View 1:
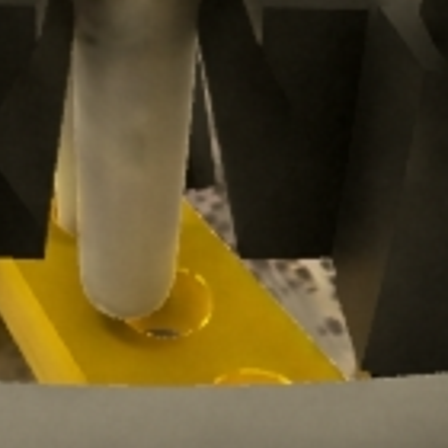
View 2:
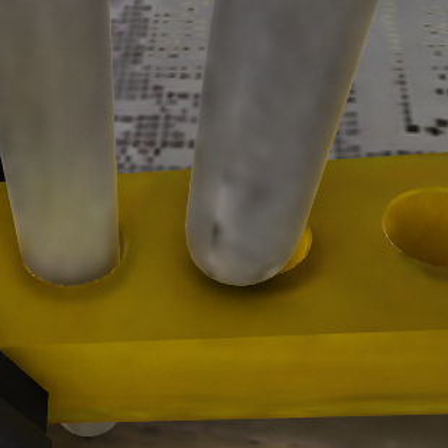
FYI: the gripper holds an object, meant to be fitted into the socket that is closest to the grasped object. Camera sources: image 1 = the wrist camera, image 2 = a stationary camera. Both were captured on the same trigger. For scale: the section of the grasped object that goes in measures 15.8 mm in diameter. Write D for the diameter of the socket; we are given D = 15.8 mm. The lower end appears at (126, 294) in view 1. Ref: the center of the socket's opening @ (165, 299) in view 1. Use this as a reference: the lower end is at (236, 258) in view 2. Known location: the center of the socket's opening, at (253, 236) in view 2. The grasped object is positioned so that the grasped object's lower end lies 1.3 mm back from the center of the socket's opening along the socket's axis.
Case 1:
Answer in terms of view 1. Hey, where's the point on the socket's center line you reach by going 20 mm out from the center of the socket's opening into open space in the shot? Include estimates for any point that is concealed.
(170, 215)

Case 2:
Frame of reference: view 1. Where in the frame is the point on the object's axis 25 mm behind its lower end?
(130, 189)

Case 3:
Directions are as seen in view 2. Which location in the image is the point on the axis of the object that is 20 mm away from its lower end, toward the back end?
(262, 141)

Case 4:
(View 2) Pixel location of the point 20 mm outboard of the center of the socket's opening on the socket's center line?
(272, 118)

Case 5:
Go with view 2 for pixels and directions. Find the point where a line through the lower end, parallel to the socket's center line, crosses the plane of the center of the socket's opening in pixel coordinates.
(235, 264)

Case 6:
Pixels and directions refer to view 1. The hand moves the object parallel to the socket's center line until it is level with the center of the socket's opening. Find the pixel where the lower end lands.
(126, 299)

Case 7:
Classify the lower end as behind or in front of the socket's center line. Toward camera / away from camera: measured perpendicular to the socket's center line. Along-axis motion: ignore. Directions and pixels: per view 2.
In front

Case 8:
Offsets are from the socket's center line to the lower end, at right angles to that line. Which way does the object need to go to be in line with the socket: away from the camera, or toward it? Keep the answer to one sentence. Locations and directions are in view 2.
It needs to go away from the camera.

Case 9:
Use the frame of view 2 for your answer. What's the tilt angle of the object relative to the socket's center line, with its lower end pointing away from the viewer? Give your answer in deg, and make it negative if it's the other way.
0

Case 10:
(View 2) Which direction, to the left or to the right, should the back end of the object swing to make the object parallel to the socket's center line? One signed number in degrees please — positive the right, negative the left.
-3

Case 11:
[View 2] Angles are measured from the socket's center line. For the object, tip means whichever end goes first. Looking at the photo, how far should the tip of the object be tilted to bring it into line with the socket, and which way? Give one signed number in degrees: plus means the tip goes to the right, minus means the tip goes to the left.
3°

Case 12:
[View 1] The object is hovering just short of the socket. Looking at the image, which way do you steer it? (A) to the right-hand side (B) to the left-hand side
A
